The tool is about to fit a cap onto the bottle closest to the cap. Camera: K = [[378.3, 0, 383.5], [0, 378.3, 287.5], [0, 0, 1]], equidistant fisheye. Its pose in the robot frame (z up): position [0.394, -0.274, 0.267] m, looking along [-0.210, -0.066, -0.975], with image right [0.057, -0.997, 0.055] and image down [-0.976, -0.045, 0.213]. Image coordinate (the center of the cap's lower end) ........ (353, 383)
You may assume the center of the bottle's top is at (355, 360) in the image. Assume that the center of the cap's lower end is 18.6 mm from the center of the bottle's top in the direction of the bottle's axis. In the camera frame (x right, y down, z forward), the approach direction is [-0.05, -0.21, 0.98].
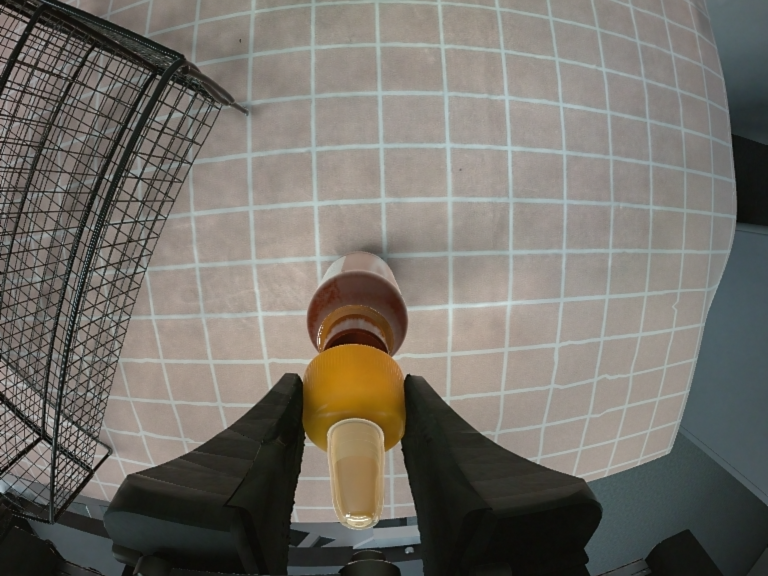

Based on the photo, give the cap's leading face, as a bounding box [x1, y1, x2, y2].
[303, 343, 403, 417]

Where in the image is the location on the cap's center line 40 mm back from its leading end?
(354, 491)

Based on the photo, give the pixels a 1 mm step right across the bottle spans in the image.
2.7

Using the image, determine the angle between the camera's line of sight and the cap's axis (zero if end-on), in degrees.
43 deg

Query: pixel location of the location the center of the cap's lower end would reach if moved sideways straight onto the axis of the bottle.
(354, 382)

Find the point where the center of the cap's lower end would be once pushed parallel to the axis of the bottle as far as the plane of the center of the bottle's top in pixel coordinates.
(354, 360)

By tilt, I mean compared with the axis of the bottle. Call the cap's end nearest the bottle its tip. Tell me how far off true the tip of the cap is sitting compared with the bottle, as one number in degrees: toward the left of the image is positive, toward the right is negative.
2°

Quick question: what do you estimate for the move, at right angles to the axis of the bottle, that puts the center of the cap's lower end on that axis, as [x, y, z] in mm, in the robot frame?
[0.2, -0.3, 0.0]

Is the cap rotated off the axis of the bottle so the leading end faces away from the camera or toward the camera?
Toward

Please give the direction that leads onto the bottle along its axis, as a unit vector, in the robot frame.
[0.00, 0.00, -1.00]

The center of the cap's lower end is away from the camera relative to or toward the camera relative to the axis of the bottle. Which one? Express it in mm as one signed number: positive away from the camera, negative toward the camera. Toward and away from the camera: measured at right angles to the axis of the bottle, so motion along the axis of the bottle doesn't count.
0.2
